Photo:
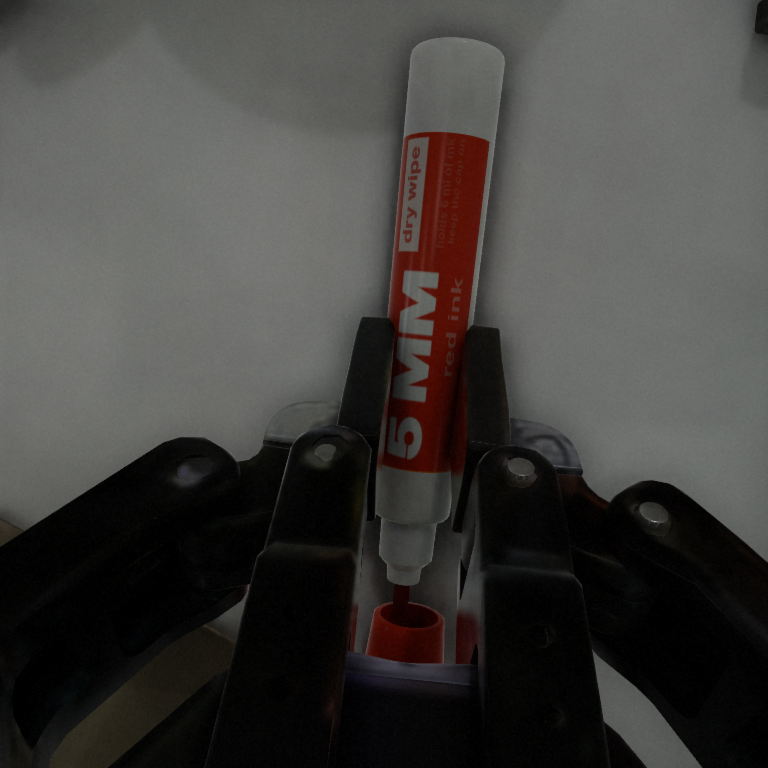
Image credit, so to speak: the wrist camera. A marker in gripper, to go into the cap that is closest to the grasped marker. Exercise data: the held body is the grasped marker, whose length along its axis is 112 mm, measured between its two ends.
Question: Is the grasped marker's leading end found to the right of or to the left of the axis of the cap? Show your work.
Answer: Leading end at (400,606), cap at (409,615)
Gap along the axis ≈ 1.0 mm
Pushed straight in, it lands at (399,611)
Its miss has a component of 9.9 px to the left
Scale that way ≈ 4.8 px/mm
Offset = 9.9 / 4.8 = 2.1 mm
Answer: left
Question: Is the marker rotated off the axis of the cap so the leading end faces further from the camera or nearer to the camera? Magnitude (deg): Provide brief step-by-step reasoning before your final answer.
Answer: If it were straight, the marker would be seen about 68° from end-on
It's seen about 66° from end-on
Its tail end leans 68 - 66 = 2° nearer to the camera, so its leading end points further from the camera
Answer: further, 2°
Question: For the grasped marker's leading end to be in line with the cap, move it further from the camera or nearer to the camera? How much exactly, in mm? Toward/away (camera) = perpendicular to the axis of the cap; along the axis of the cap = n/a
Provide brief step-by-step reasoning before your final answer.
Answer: Leading end at (400,606), cap at (409,615)
Gap along the axis ≈ 1.0 mm
Pushed straight in, it lands at (399,611)
Its miss has a component of 3.0 px further from the camera
Scale that way ≈ 1.93 px/mm
Offset = 3.0 / 1.93 = 1.6 mm
Answer: nearer, 1.6 mm
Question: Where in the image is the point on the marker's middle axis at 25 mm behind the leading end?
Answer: (412,490)
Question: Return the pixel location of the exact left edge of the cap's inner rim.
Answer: (380,611)
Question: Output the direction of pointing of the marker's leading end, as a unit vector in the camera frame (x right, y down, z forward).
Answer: [-0.10, 0.99, 0.11]
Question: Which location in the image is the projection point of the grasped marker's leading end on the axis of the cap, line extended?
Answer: (409,610)
